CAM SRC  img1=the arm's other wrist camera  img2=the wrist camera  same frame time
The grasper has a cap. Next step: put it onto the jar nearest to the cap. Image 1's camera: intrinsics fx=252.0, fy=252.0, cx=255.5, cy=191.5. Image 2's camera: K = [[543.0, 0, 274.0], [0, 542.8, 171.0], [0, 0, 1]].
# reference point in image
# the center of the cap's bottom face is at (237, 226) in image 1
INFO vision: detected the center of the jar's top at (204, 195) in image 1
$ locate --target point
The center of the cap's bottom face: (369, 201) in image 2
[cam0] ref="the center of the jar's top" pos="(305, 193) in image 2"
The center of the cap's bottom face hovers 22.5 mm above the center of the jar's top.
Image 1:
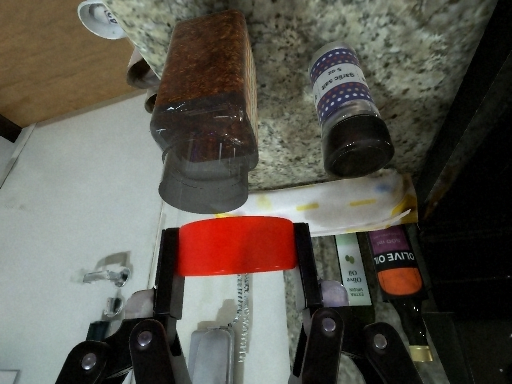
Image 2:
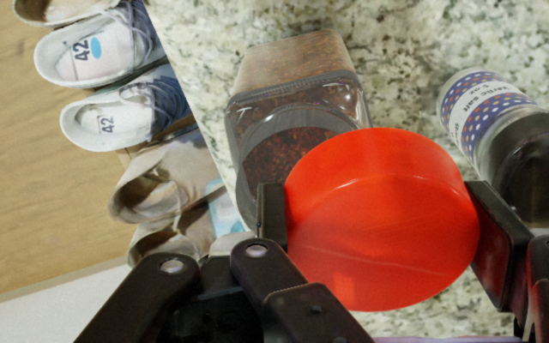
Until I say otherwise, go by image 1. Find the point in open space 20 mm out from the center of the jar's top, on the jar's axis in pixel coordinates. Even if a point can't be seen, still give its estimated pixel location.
(201, 228)

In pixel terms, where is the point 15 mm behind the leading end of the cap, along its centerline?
(238, 257)

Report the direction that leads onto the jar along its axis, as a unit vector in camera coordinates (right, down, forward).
[-0.02, -0.87, 0.50]

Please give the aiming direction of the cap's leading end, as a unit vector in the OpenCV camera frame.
[-0.05, -0.96, 0.28]

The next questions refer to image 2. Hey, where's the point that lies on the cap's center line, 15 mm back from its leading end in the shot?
(377, 235)

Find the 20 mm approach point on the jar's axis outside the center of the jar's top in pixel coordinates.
(307, 221)

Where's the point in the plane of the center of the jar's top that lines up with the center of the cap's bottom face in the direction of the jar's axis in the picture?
(361, 171)

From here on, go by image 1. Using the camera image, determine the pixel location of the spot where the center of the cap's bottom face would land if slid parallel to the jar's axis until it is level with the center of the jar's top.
(237, 188)

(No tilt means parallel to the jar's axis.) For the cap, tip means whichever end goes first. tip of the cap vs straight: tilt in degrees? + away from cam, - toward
-13°

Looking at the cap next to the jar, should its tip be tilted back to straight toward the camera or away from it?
Its tip should be tilted back away from the camera.

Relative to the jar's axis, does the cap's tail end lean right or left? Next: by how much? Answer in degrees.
4° right

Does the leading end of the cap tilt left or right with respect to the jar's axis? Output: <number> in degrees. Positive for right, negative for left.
-4

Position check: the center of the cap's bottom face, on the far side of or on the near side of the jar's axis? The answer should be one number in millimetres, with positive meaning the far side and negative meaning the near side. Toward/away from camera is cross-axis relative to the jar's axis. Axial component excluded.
-10.9

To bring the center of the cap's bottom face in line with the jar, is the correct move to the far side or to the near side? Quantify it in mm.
10.9 mm to the far side

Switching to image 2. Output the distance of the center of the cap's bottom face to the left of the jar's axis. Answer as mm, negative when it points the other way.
-20.4

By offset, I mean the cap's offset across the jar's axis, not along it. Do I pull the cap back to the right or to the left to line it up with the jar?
left
